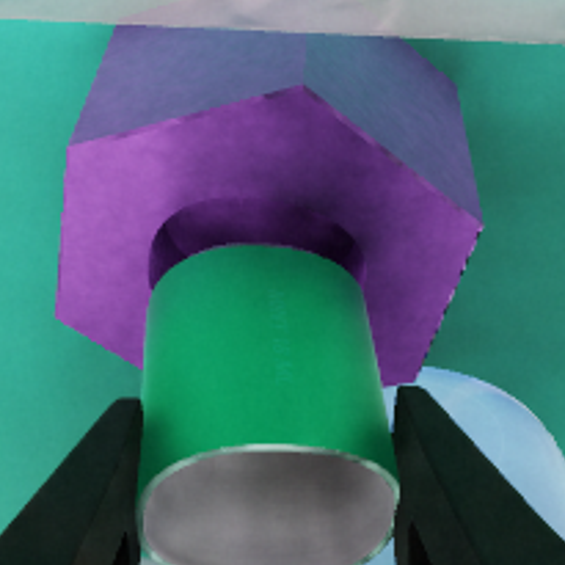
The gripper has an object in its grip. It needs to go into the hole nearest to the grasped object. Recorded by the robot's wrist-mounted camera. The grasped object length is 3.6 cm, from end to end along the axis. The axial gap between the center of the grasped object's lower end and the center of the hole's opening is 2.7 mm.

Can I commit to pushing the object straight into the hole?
Not yet. Swing the object's rear end 7° left, pivoting on its leading end. Shift the object 1.6 mm to the near side. Then slide it straight in.
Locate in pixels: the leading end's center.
(254, 298)
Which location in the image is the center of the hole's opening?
(255, 277)
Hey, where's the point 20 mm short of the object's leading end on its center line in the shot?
(261, 411)
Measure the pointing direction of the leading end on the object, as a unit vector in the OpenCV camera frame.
[-0.05, -0.61, 0.79]
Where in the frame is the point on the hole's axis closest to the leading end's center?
(254, 290)
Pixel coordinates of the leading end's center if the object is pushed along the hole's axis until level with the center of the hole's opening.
(255, 285)
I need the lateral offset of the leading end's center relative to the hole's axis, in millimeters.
1.6
